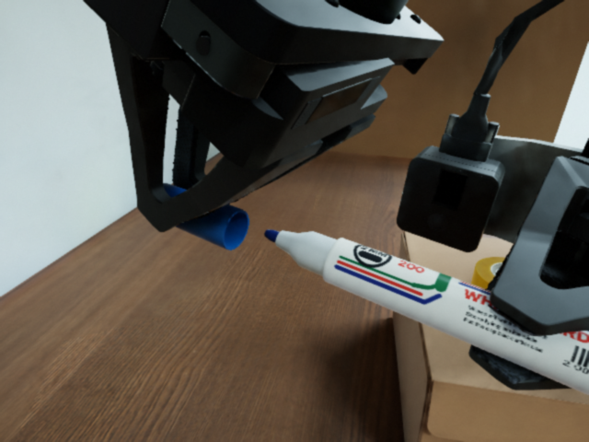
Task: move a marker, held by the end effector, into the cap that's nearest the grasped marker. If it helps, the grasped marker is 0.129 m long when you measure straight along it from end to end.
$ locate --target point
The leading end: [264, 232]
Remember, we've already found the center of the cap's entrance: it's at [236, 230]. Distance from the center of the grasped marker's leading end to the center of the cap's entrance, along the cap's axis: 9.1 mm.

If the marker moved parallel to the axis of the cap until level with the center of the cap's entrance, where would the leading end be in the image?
[244, 224]
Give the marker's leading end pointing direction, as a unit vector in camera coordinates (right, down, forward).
[-0.85, -0.31, 0.42]
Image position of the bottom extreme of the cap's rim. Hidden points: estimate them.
[229, 247]
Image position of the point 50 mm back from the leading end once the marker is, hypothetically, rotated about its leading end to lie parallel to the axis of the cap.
[399, 284]
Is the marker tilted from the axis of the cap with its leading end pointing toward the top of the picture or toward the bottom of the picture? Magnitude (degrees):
0°
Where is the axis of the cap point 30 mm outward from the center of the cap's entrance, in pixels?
[309, 259]
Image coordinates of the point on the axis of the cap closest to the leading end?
[257, 238]
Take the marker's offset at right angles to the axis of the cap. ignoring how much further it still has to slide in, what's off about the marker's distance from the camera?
it's too far
